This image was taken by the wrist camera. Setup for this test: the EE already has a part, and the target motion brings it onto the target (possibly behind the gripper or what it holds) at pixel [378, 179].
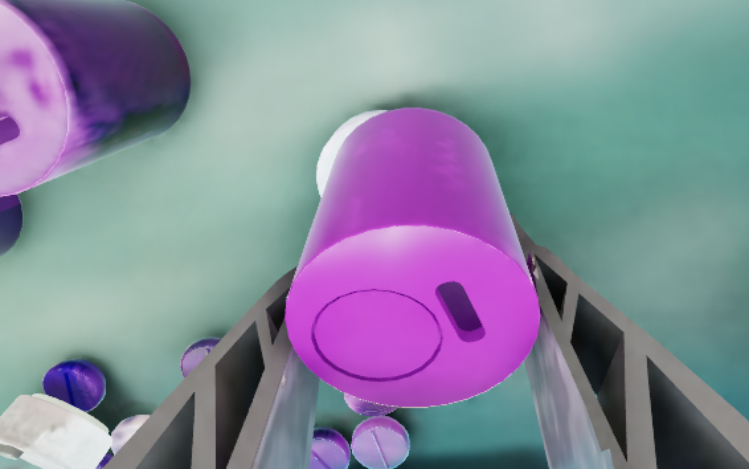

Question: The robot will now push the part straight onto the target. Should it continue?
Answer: No. Swing the part's rear end 3 degrees left and 11 degrees closer to the camera, pivoting on its leading end. Shift the part 6.0 mm left and 2.5 mm farther from the camera. Then guide it straight on.
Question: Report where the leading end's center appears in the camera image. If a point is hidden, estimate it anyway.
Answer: (412, 181)
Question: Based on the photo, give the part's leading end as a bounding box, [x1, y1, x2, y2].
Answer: [333, 106, 493, 245]
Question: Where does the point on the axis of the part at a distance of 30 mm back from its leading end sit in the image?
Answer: (412, 327)
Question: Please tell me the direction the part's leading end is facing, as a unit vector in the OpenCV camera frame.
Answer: [0.01, -0.43, 0.90]
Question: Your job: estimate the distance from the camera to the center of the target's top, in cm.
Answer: 7.9 cm
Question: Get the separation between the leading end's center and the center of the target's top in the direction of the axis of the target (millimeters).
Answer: 4.6 mm
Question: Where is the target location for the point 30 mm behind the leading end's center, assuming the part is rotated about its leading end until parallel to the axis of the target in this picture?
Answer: (406, 282)
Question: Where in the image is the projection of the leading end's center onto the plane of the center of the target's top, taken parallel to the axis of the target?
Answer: (413, 172)
